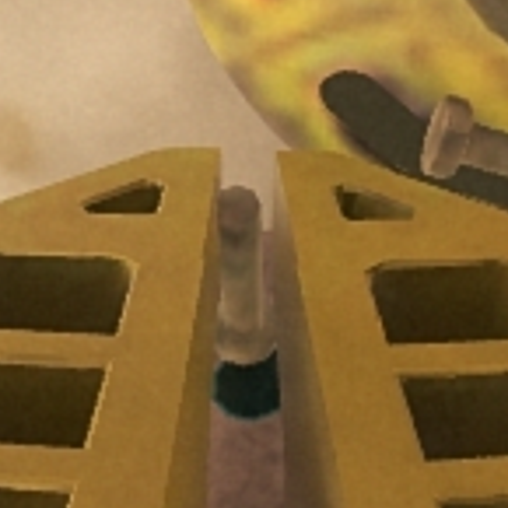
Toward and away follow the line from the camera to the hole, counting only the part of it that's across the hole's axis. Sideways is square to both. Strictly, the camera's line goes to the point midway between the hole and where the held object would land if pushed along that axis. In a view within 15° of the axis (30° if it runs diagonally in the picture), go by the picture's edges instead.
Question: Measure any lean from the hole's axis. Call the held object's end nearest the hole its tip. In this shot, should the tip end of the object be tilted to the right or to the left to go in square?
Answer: It should be tilted to the right.
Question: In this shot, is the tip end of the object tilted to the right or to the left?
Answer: It's tilted to the left.
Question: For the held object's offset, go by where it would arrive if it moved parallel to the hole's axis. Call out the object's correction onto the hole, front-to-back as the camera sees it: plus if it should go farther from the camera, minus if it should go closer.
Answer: -2 mm
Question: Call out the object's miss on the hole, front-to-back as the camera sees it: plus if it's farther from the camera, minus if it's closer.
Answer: +2 mm
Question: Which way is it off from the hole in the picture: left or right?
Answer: Right
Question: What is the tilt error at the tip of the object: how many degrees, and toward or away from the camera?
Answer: 11° away from the camera
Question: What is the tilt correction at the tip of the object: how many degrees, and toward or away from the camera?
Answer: 11° toward the camera
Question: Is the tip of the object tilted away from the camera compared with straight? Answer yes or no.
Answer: yes
